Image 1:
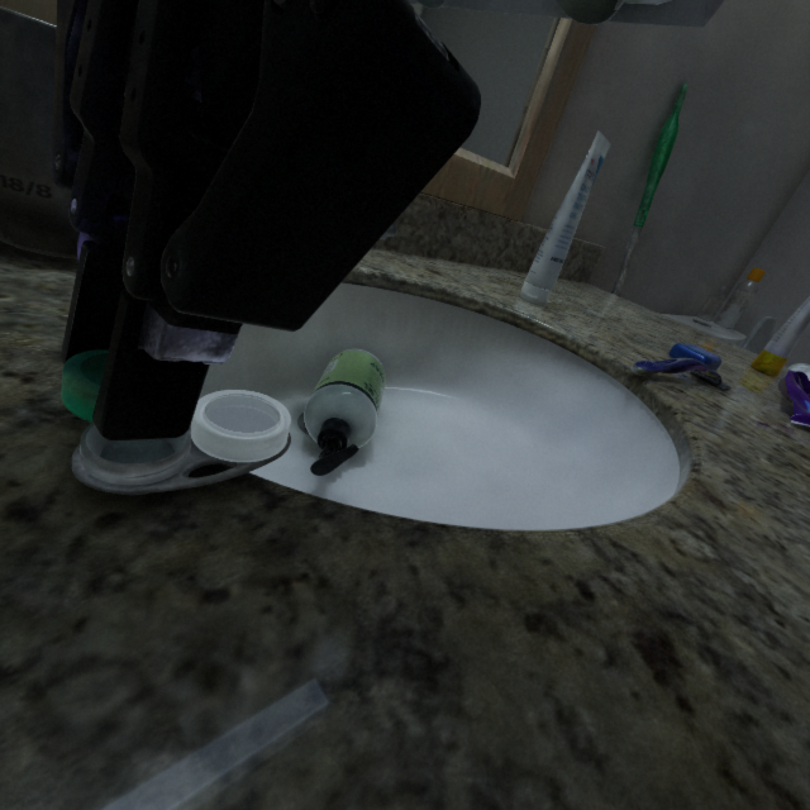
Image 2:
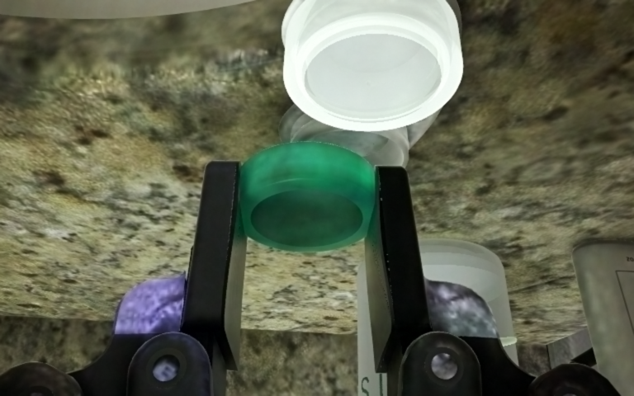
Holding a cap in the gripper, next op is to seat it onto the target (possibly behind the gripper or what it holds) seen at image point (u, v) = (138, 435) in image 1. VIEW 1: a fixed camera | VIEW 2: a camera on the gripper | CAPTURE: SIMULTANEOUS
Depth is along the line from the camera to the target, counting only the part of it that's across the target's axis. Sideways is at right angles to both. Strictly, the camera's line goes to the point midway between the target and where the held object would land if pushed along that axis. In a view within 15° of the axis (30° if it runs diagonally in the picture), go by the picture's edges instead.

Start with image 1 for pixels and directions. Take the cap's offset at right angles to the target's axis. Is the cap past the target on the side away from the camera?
Yes

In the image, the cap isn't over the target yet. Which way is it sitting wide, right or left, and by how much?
Left, 2 mm

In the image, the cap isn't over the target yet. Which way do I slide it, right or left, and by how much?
Right, 2 mm

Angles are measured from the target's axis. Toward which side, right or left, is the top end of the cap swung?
right

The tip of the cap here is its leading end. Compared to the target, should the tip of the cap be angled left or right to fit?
Right.

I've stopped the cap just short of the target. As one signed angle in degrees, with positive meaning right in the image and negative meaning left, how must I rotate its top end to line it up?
-6°
